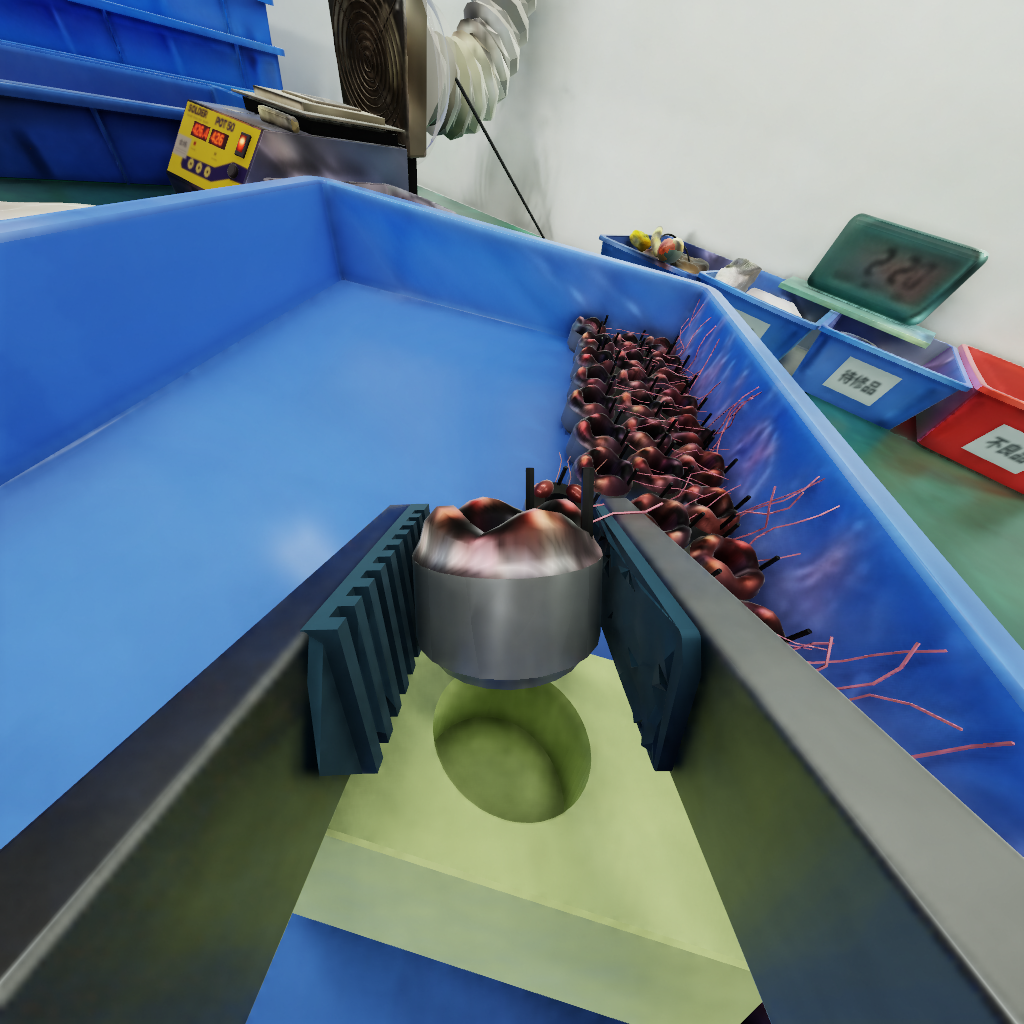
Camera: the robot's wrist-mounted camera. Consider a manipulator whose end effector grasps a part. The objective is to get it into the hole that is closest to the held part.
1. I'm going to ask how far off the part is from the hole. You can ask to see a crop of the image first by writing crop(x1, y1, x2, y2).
crop(280, 424, 880, 1024)
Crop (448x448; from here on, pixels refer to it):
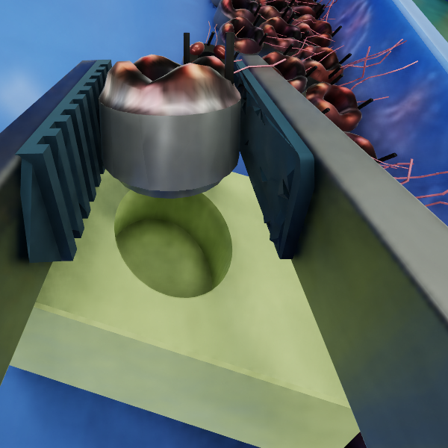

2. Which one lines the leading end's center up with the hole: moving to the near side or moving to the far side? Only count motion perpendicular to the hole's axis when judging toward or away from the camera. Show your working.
Leading end at [170, 161], hole at [174, 225]
Gap along the axis ≈ 25.0 mm
Pushed straight in, it lands at [150, 227]
Its miss has a component of 12.4 px to the near side
Scale that way ≈ 2.93 px/mm
Offset = 12.4 / 2.93 = 4.2 mm
=> Far side

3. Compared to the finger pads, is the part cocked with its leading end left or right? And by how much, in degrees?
1° left

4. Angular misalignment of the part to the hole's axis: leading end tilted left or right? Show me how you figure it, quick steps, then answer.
Leading end at [170, 161]
30 mm back along its center line: [169, 51]
If it were straight, that would be at [202, 58]
The difference has a component of 35.3 px left
At about 4.04 px/mm, that's 35.3 / 4.04 = 8.7 mm
Its back end leans asin(8.7 / 30) = 17° that way, so its leading end points right
=> Right

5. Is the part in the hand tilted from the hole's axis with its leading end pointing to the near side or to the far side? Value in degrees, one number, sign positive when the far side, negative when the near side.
-6

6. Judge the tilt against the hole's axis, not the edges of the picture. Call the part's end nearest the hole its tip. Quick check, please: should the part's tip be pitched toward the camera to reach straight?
No
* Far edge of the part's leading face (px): [182, 137]
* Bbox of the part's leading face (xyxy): [113, 137, 228, 199]
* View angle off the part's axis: 61°
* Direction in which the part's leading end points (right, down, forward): [0.01, 0.99, 0.14]
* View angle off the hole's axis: 41°
